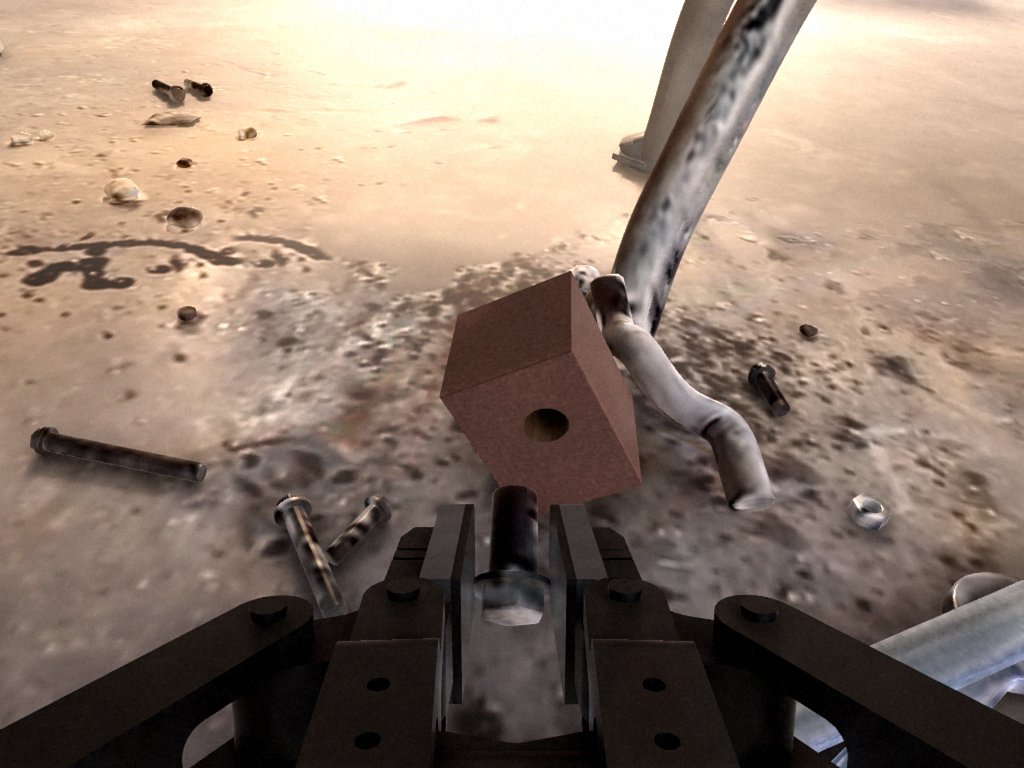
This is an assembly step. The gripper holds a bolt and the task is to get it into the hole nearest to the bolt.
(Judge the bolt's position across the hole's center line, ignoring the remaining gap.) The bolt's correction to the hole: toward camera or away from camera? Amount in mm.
Away from camera, 2 mm.
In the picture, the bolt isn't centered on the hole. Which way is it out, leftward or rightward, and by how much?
Leftward, 6 mm
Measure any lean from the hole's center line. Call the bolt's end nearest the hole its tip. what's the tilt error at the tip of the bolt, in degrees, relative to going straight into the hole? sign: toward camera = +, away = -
+17°
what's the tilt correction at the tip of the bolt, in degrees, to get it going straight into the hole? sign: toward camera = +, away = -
-17°
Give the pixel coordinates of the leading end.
[515, 494]
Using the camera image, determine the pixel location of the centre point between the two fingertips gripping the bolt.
[512, 562]
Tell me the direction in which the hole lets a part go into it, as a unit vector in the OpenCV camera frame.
[0.06, -0.60, 0.80]
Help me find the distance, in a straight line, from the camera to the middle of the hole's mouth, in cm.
19.0 cm
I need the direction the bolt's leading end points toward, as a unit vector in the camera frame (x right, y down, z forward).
[0.05, -0.80, 0.59]
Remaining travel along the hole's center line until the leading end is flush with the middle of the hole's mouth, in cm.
2.7 cm
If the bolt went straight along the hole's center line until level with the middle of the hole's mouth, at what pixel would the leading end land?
[521, 417]
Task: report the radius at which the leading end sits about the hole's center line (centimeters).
0.7 cm
